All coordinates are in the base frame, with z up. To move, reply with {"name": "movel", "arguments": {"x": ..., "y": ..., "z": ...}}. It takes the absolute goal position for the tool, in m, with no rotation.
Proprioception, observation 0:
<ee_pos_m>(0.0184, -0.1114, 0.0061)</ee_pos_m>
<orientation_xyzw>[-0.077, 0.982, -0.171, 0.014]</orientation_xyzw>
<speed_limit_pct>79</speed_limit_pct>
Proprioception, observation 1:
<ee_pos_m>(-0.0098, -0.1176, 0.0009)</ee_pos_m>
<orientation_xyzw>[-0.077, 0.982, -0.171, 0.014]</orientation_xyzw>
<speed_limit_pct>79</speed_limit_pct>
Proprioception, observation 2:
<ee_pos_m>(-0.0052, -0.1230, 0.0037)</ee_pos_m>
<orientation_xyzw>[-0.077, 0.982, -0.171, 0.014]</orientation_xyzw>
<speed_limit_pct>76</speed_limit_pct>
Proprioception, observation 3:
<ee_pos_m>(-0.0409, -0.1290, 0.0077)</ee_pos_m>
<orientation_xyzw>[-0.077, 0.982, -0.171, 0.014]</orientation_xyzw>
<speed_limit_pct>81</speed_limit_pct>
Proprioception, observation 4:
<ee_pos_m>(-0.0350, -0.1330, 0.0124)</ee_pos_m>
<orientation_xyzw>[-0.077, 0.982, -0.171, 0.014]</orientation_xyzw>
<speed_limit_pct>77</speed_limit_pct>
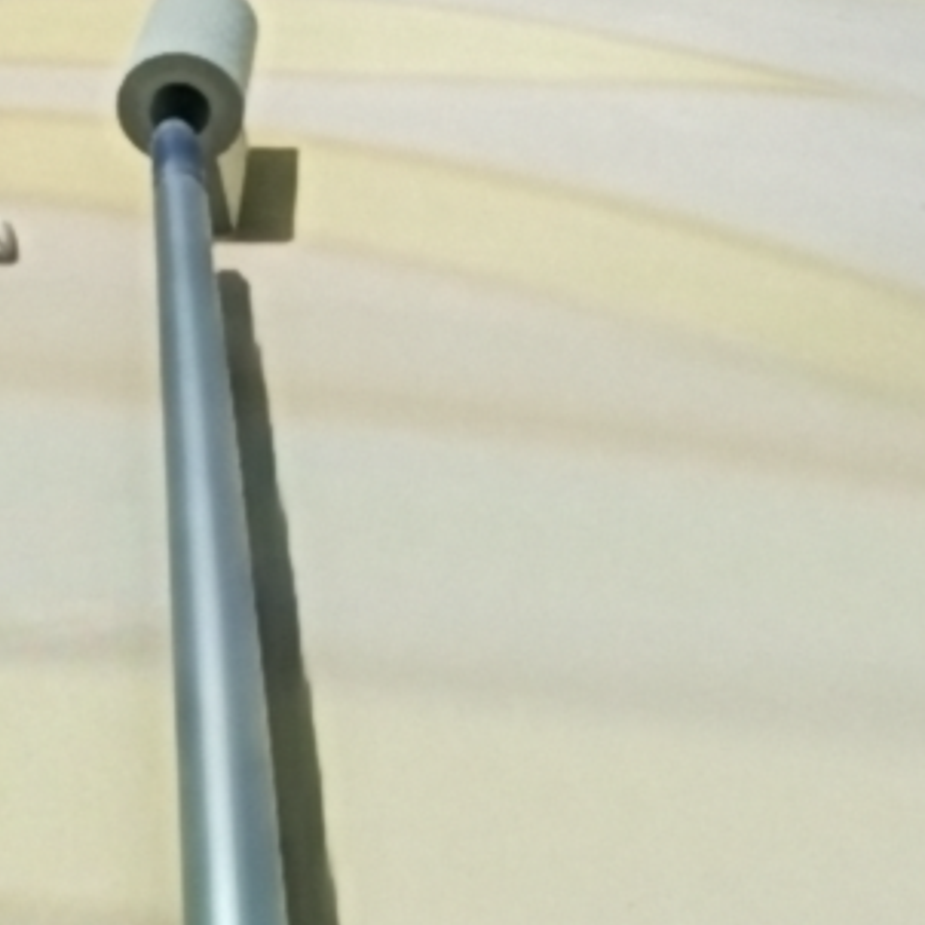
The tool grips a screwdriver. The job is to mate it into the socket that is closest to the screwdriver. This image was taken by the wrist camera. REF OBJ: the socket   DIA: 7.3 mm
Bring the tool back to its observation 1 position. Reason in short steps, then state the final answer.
Now at (-0.0350, -0.1330, 0.0124)
Move by (0.0252, 0.0154, -0.0115)
x: -0.0350 + 0.0252 = -0.0098
y: -0.1330 + 0.0154 = -0.1176
z: 0.0124 - 0.0115 = 0.0009
=> {"name": "movel", "arguments": {"x": -0.0098, "y": -0.1176, "z": 0.0009}}
